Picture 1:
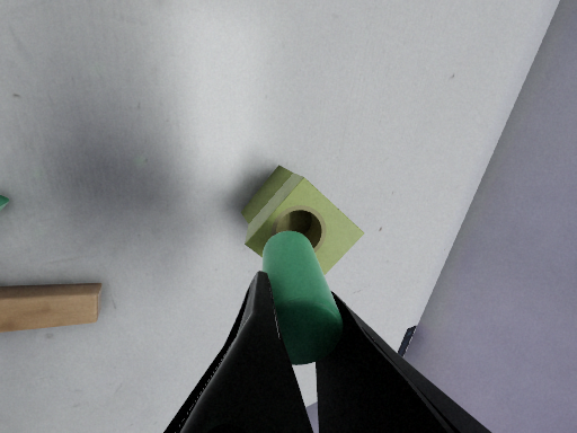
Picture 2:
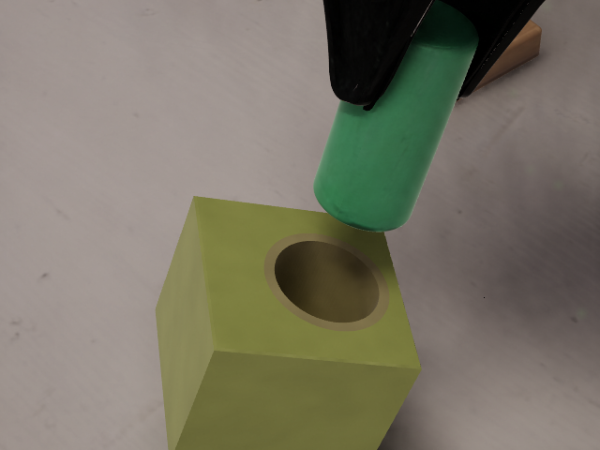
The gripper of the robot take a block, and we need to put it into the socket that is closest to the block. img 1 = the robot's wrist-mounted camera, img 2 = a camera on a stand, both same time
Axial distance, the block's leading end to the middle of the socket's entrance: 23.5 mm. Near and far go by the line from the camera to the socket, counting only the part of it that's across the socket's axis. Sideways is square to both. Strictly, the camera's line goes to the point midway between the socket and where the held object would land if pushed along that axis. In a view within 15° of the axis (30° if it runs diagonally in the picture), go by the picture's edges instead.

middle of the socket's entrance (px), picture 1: x=299, y=232
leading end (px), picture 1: x=287, y=253
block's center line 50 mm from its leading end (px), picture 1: x=297, y=311
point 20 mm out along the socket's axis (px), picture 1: x=304, y=242
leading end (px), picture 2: x=361, y=201
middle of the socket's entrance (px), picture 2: x=327, y=280
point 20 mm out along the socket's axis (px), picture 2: x=348, y=233
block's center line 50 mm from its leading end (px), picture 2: x=412, y=57
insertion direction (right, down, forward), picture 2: [-0.30, 0.71, 0.64]
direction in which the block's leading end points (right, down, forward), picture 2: [-0.25, 0.77, 0.59]
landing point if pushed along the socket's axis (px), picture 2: x=336, y=256
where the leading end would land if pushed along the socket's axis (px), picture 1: x=284, y=240
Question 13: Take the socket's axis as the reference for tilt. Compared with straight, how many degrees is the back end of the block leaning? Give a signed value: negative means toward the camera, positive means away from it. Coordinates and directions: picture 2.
+3°
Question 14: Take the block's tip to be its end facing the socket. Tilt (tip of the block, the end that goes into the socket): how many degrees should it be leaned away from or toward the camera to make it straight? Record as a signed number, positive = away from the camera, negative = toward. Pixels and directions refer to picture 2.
3°
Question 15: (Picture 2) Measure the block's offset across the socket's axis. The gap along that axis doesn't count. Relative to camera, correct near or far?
Near
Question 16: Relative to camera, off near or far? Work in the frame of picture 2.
Far
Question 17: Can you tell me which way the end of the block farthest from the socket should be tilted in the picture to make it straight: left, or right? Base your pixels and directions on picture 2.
Right
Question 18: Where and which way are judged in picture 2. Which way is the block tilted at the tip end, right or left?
Right
